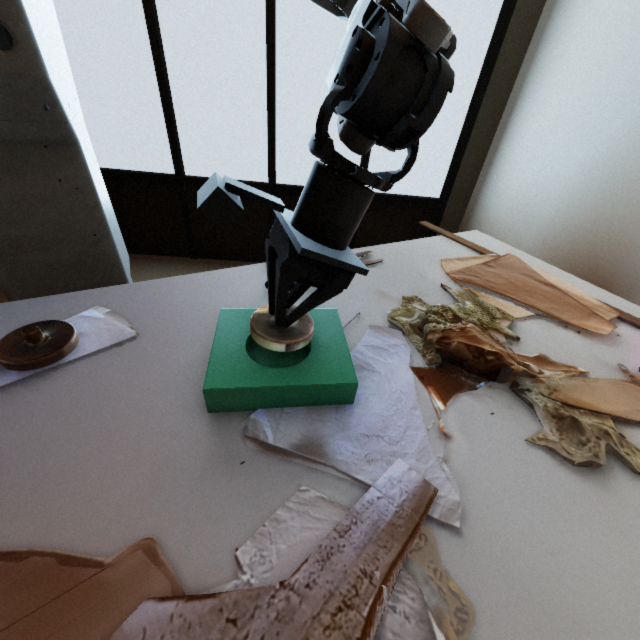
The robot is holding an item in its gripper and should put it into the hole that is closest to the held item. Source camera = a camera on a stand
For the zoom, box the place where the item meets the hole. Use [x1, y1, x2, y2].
[210, 280, 340, 410]
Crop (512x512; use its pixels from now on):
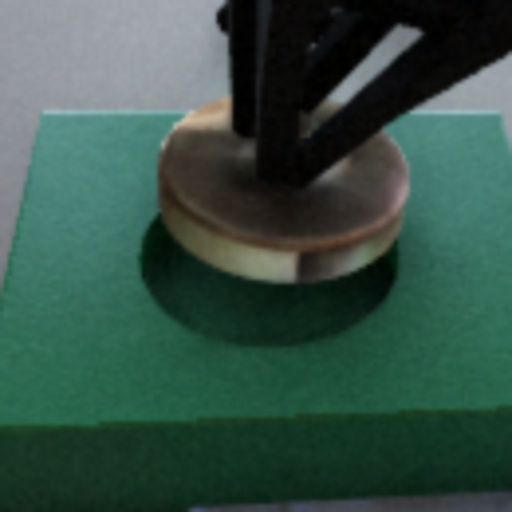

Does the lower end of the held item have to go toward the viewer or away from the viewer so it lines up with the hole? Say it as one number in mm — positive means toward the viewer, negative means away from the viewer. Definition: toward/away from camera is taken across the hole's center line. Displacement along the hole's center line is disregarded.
15.5

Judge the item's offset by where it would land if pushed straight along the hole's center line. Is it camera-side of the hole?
No.
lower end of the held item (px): x=282, y=199
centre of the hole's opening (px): x=271, y=251
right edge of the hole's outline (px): x=399, y=251
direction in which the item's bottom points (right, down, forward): [-0.15, 0.78, 0.61]
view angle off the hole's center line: 46.8 deg
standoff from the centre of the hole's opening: 5.3 mm
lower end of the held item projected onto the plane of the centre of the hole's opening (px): x=282, y=214
